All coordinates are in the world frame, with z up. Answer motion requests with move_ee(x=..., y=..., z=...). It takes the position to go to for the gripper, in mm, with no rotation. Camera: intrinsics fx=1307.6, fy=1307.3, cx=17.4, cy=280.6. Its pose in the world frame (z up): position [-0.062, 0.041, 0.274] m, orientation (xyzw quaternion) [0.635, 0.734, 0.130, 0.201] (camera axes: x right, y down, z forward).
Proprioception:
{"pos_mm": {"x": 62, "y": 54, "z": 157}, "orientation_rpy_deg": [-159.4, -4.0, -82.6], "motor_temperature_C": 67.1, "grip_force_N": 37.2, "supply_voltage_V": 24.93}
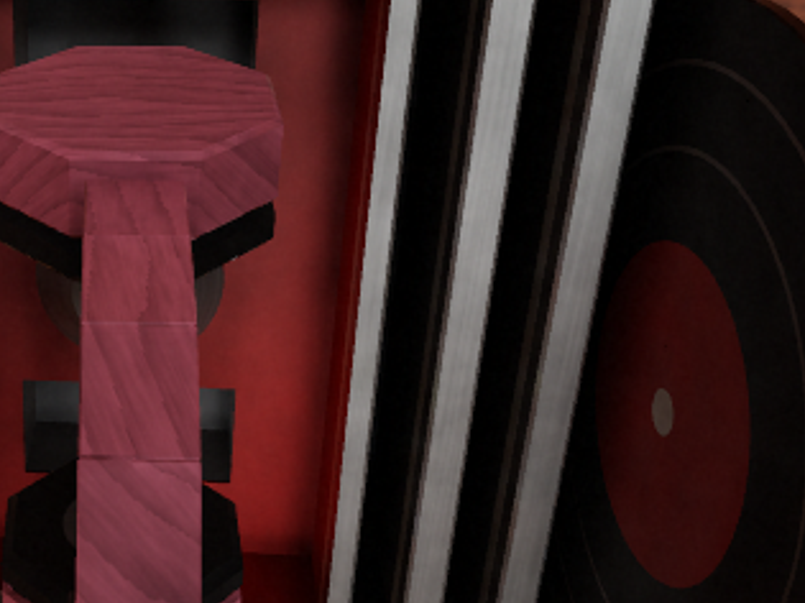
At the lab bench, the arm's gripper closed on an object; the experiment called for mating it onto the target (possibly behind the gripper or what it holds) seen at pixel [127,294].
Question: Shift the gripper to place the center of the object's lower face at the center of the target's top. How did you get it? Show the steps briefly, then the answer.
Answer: Now at {"x": 62, "y": 54, "z": 157}
Move by {"x": 2, "y": 0, "z": -12}
x: 62 + 2 = 64
y: 54 + 0 = 54
z: 157 - 12 = 145
So: move_ee(x=64, y=54, z=145)
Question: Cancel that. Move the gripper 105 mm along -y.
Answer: move_ee(x=62, y=-51, z=157)
